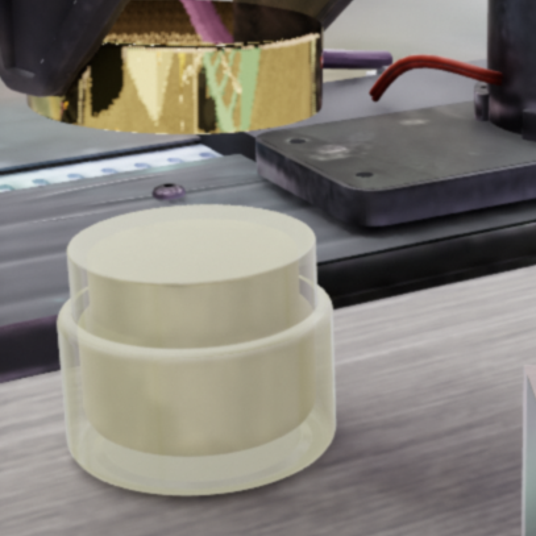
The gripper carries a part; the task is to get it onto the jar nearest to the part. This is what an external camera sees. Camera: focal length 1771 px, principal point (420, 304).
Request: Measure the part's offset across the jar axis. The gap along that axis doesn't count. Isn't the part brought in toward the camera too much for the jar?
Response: No

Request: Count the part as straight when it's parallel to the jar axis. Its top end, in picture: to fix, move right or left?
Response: left

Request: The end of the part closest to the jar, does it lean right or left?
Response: It leans left.

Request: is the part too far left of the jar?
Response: yes

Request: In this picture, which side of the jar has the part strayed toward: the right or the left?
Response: It has strayed toward the left.

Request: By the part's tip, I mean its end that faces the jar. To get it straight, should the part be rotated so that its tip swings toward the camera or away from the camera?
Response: Away from the camera
